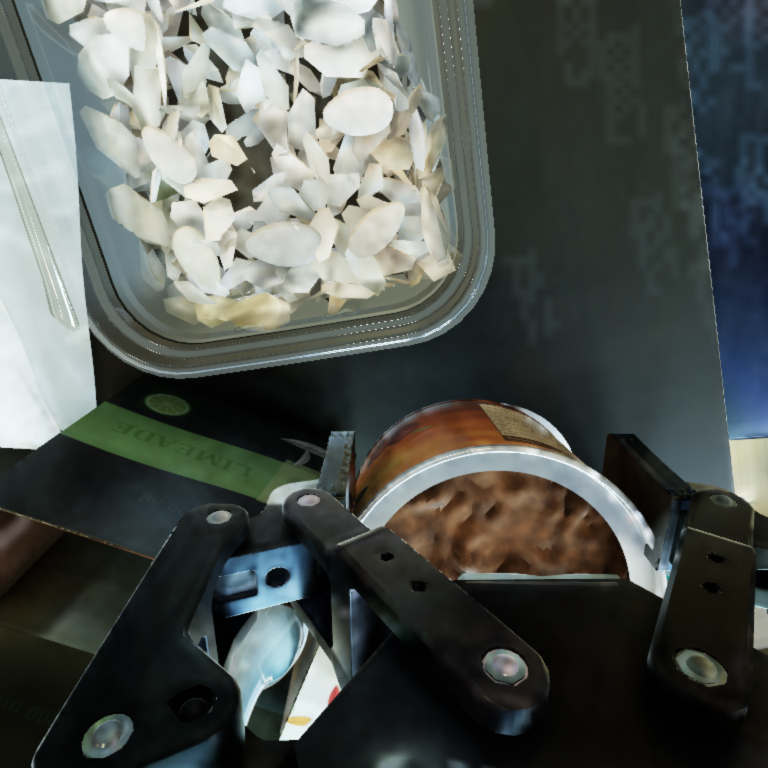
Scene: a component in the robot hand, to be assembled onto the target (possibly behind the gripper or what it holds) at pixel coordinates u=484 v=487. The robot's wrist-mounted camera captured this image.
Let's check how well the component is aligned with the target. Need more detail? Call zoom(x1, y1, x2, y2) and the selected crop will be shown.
zoom(280, 290, 690, 700)
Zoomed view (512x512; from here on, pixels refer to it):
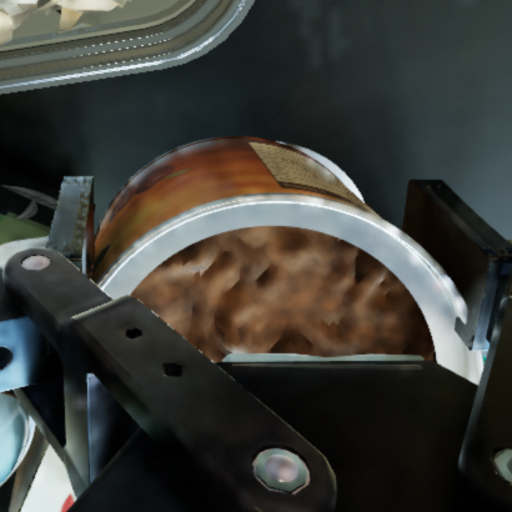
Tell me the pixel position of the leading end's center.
(231, 275)
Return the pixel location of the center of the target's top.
(255, 246)
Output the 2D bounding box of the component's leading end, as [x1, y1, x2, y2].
[90, 137, 375, 404]
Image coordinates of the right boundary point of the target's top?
(370, 219)
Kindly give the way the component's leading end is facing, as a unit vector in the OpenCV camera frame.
[0.02, -0.17, 0.98]
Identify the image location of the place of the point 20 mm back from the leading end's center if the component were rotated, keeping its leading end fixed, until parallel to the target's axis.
(241, 318)
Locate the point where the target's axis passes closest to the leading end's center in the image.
(262, 268)
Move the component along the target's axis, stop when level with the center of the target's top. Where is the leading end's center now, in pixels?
(226, 253)
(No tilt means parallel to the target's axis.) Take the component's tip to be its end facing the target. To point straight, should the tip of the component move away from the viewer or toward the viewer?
toward
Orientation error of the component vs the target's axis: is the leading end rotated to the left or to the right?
left
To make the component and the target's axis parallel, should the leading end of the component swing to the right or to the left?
right
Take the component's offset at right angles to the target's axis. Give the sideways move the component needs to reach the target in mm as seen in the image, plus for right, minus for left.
+9.2 mm
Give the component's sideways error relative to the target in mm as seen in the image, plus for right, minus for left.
-9.2 mm
